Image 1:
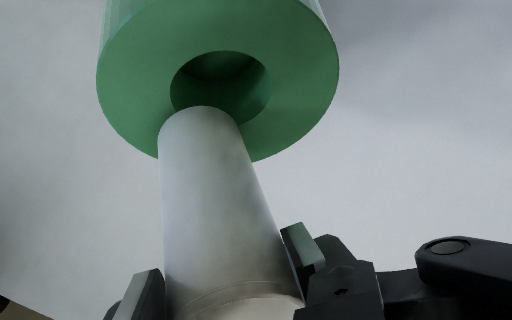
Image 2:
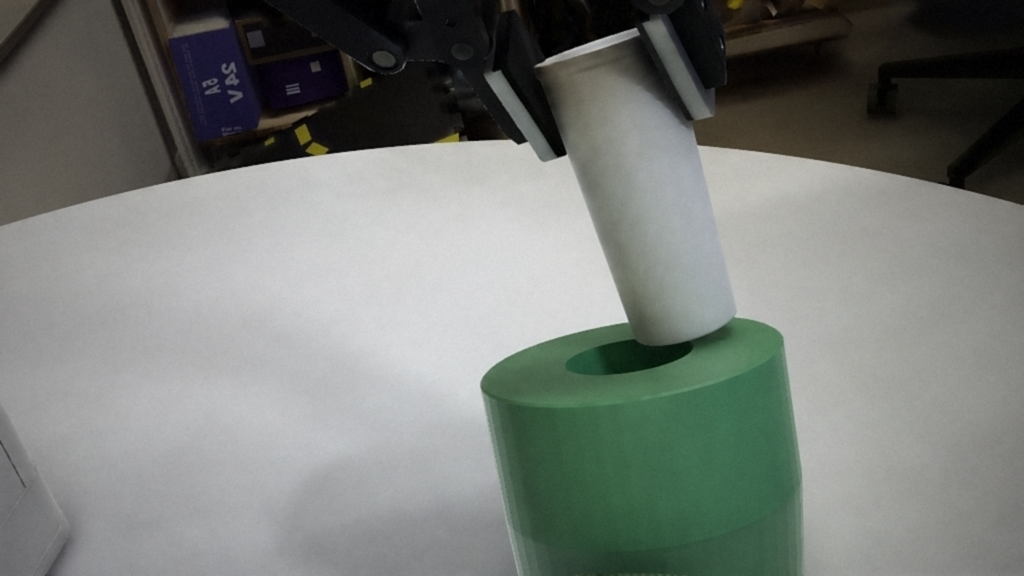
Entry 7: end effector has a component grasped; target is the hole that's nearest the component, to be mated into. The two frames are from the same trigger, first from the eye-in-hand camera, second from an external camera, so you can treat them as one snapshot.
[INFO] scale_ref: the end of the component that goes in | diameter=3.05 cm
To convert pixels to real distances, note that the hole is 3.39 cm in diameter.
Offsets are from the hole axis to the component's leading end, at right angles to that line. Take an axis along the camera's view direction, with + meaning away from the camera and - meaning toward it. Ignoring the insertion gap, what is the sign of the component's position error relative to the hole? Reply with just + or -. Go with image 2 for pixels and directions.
+
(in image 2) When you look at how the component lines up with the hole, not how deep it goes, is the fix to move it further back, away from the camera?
No
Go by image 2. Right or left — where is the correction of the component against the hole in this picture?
Left
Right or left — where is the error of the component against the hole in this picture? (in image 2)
Right
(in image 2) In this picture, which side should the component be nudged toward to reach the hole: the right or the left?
It should be nudged toward the left.
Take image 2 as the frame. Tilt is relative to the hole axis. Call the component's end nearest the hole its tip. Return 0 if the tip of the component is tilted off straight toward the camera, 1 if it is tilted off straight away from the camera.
1
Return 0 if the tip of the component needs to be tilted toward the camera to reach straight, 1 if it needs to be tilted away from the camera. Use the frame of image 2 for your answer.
0
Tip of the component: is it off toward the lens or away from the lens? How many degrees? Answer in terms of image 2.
Away from the lens, 5°
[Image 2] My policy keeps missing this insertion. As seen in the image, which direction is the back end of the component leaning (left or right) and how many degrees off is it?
Left, 8 degrees
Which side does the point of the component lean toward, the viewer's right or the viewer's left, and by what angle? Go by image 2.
The viewer's right, 8°
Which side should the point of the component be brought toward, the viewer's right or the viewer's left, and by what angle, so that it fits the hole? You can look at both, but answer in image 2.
The viewer's left, 8°
